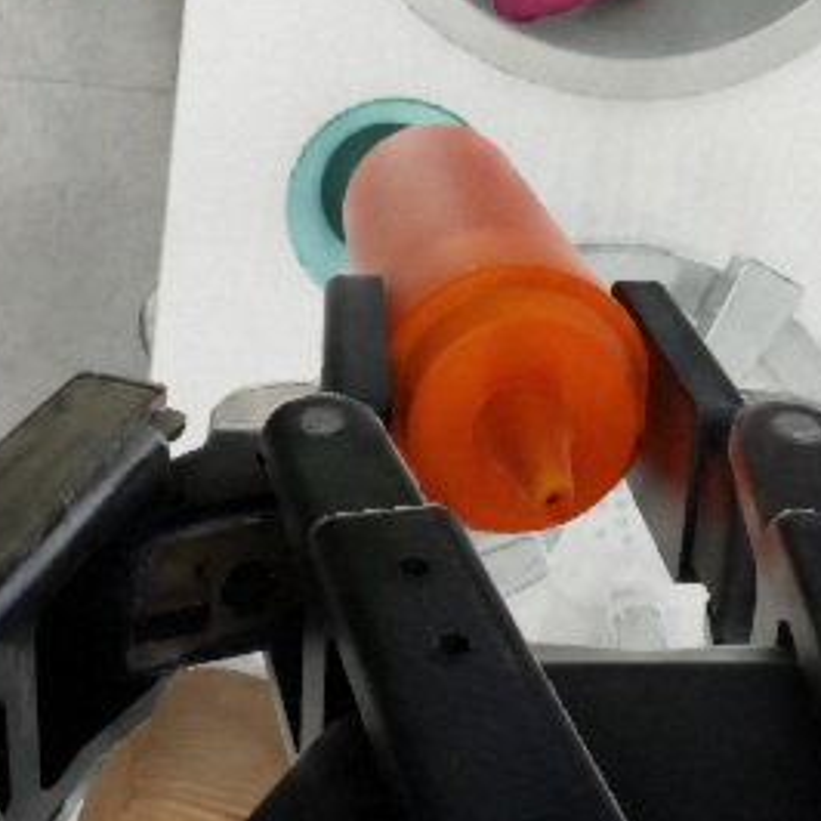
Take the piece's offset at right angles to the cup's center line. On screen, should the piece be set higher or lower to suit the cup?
lower
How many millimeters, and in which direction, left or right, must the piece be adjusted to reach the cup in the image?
6 mm, left
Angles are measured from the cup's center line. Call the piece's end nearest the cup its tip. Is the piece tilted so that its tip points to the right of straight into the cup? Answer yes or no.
no
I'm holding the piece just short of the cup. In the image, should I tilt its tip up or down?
Down
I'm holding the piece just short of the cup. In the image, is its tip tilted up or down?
Up
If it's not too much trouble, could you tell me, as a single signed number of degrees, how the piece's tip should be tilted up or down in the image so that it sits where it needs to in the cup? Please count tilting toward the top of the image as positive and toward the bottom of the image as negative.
-11.9°
